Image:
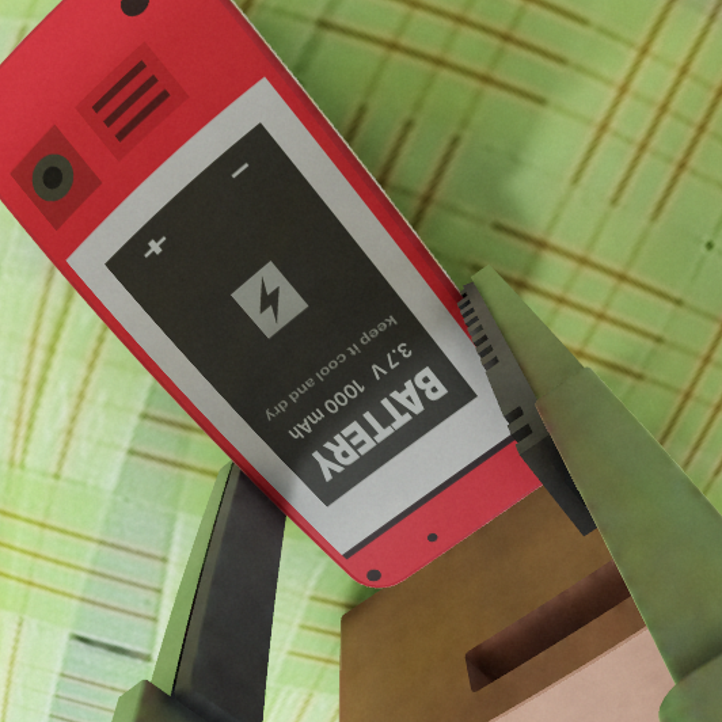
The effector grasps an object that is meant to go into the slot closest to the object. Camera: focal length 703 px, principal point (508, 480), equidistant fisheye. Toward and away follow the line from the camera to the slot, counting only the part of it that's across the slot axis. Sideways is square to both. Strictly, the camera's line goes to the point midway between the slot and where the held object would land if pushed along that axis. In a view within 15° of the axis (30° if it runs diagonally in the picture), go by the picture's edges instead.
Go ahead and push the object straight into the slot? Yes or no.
Yes. It's lined up and straight, so push it straight in.

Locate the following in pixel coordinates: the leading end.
(470, 517)

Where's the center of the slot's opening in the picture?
(558, 617)

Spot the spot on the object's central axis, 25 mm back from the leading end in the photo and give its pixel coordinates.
(384, 420)

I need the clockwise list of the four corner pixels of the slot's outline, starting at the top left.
(464, 653), (642, 539), (663, 574), (471, 694)

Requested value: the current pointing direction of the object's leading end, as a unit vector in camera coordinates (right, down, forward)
[0.55, 0.68, 0.48]

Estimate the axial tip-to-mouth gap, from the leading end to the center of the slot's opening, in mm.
31.9

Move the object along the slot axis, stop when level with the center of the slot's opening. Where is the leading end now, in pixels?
(558, 618)

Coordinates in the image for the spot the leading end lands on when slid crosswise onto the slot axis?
(469, 517)
